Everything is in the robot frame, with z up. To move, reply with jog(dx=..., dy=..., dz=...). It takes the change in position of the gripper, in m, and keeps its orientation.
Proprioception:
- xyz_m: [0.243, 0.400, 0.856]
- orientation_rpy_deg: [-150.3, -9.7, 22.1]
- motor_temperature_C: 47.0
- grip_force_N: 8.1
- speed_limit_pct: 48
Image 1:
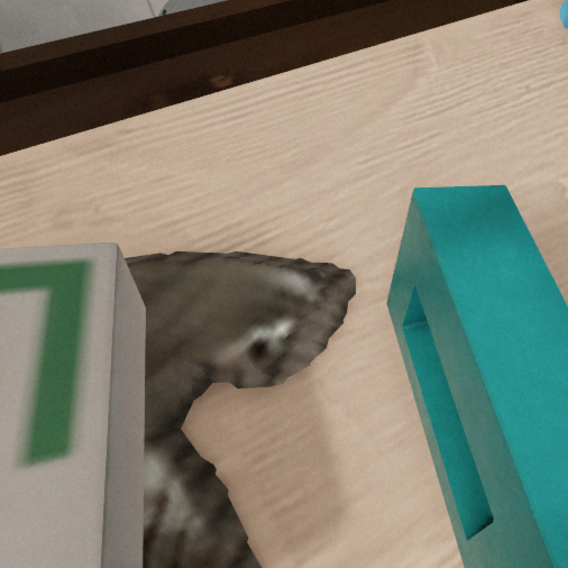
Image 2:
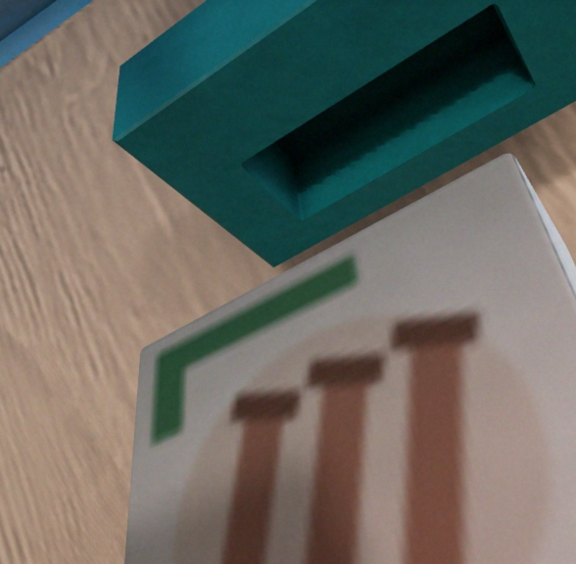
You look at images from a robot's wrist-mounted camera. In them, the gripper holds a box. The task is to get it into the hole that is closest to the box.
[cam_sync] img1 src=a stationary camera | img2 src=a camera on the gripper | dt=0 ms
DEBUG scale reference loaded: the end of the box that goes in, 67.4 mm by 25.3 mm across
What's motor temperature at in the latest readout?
47.0 C

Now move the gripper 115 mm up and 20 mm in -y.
jog(dx=0.000, dy=-0.020, dz=0.115)
